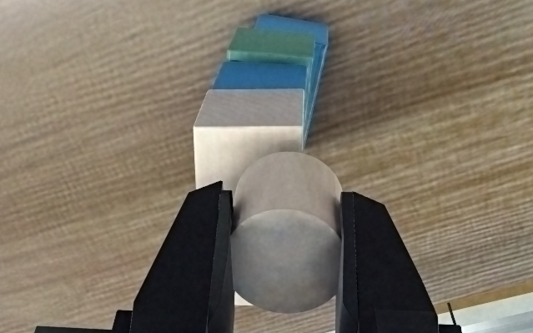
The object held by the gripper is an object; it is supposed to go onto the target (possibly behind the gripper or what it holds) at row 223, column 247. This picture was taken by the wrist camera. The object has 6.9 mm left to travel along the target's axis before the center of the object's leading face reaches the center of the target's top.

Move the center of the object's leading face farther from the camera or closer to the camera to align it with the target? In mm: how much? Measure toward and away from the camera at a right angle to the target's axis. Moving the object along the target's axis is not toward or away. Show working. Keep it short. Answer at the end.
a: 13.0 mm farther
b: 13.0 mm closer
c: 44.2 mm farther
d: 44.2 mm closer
Leading end at (288, 199), target at (247, 223)
Gap along the axis ≈ 6.9 mm
Pushed straight on, it lands at (289, 187)
Its miss has a component of 40.2 px closer to the camera
Scale that way ≈ 3.09 px/mm
Offset = 40.2 / 3.09 = 13.0 mm
So: a
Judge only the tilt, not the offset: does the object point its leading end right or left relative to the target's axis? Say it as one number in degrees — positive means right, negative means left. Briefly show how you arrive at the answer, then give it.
Leading end at (288, 199)
30 mm back along its center line: (284, 264)
If it were straight, that would be at (285, 264)
The difference has a component of 0.7 px left
At about 4.43 px/mm, that's 0.7 / 4.43 = 0.2 mm
Its rear end leans asin(0.2 / 30) = 0° that way
So: 0
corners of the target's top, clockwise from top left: (191, 124), (303, 126), (296, 309), (200, 304)
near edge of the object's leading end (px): (294, 151)
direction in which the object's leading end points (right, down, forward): [0.12, -0.47, 0.87]
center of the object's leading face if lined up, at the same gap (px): (245, 236)
